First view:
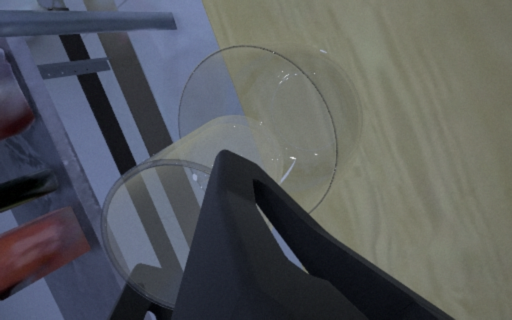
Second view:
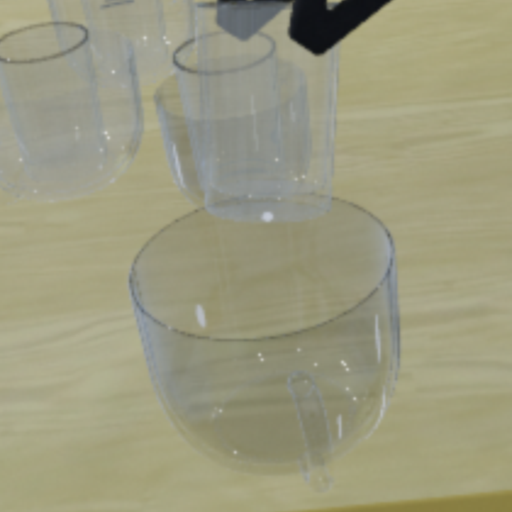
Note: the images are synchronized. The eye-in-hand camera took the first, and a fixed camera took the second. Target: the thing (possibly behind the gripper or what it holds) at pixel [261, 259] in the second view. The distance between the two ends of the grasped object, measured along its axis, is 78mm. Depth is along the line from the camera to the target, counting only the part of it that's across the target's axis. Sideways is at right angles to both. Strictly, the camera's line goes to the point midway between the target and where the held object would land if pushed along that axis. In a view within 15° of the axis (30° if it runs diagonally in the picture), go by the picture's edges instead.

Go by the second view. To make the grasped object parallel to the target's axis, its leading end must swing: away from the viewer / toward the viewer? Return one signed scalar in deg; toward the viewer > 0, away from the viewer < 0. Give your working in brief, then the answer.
If it were straight, the grasped object would be seen about 59° from end-on
It's seen about 79° from end-on
Its tail end leans 79 - 59 = 20° away from the viewer, so its leading end points toward the viewer
Answer: -20
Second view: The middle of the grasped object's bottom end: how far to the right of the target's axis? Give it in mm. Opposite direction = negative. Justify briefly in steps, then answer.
Leading end at (268,211), target at (261,259)
Gap along the axis ≈ 18.9 mm
Pushed straight in, it lands at (274,253)
Its miss has a component of 14.0 px to the right
Scale that way ≈ 2.63 px/mm
Offset = 14.0 / 2.63 = 5.3 mm
Answer: 5.3
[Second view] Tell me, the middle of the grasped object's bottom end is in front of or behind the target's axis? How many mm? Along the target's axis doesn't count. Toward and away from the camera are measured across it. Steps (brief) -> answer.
The second view: leading end at (268,211), target at (261,259)
The first view: leading end at (236,160), target at (248,142)
Let g be the gap along the axis, d the offset away from the second view's camera, and s the offset to the right in the second view
s ≈ 5.3 mm
In the second view it looks 17.4 mm out along the axis: 0.84 g + 0.54 d = 17.4
In the first view it looks 9.3 mm out along the axis: 0.6 g - 0.8 d + 0.04 s = 9.3
Solving: g = 18.9 mm, d = 2.8 mm
Answer: Behind, 2.8 mm
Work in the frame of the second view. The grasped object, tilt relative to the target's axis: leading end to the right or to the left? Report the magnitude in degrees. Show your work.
Leading end at (268,211)
50 mm back along its center line: (268,78)
If it were straight, that would be at (251,91)
The difference has a component of 19.9 px to the right
At about 2.76 px/mm, that's 19.9 / 2.76 = 7.2 mm
Its tail end leans asin(7.2 / 50) = 8° that way, so its leading end points to the left
Answer: Left, 8°
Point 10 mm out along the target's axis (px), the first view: (238,147)
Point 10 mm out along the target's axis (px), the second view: (257,237)
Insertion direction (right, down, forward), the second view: [0.11, 0.88, 0.46]
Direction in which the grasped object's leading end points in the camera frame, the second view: [0.00, 0.99, 0.13]
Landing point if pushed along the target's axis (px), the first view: (256,149)
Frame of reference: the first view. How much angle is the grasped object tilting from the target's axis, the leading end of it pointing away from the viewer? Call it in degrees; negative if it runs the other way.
19
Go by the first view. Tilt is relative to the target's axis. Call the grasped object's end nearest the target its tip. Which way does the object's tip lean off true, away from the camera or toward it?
Away
